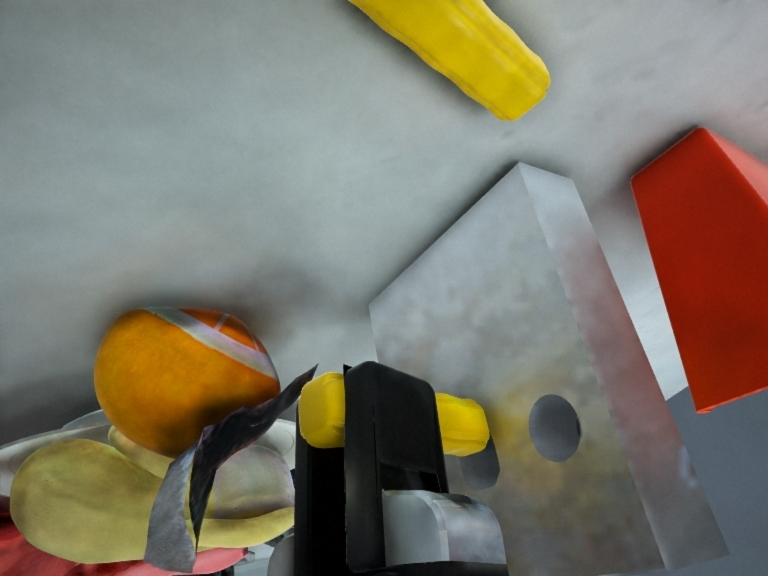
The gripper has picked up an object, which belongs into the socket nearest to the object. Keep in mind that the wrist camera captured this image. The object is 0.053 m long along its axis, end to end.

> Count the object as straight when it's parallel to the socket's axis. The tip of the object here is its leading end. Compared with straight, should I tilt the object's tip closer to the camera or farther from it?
Closer to the camera.

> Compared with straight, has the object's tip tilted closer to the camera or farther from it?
Farther from the camera.

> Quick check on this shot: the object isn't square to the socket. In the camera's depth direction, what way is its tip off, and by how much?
Away from the camera, 15°

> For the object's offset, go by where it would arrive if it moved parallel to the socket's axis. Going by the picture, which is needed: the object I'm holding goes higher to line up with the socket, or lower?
lower

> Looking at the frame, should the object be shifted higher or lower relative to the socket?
Lower

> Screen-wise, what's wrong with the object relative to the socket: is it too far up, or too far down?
It's too far up on the screen.

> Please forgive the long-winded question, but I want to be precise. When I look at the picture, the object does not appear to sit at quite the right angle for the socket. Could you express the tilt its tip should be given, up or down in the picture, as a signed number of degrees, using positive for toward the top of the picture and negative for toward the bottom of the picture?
+5°

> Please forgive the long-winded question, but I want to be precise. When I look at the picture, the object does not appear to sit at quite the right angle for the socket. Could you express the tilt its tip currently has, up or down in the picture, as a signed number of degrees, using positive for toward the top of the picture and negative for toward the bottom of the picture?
-5°

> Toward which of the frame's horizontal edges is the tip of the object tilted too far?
Toward the bottom edge
